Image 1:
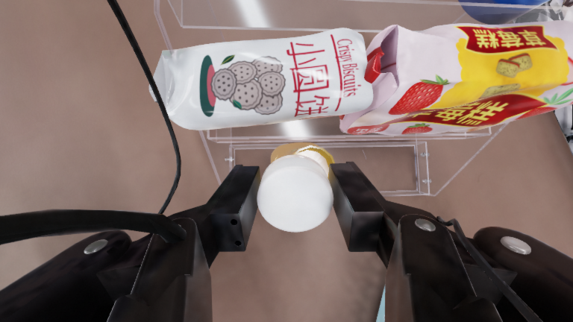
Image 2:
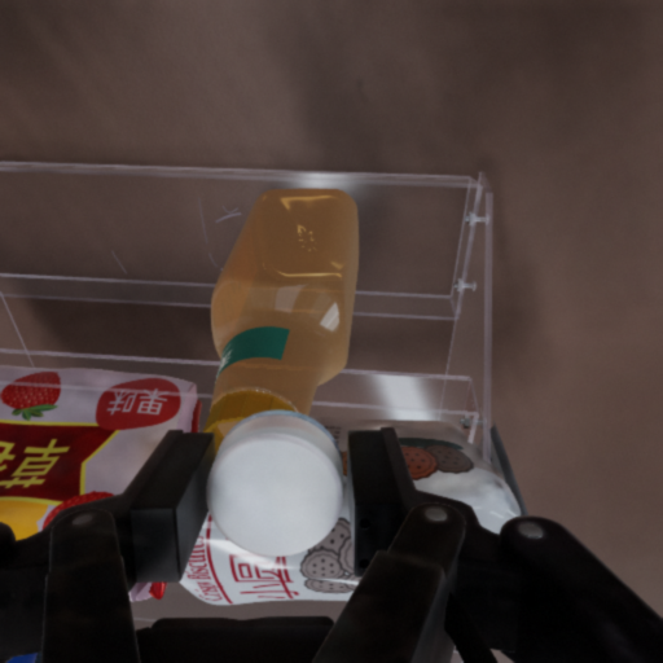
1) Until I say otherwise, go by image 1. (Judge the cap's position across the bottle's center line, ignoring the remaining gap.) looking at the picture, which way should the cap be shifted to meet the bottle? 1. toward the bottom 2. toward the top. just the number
2
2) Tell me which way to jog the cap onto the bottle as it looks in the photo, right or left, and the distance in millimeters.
Right, 13.3 millimeters
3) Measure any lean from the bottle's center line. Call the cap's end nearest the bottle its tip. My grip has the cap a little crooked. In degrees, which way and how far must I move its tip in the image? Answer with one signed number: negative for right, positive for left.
5.0°
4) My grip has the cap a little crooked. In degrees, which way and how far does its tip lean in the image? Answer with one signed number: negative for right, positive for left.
-5.0°
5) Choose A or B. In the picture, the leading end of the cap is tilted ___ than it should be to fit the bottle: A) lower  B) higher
B
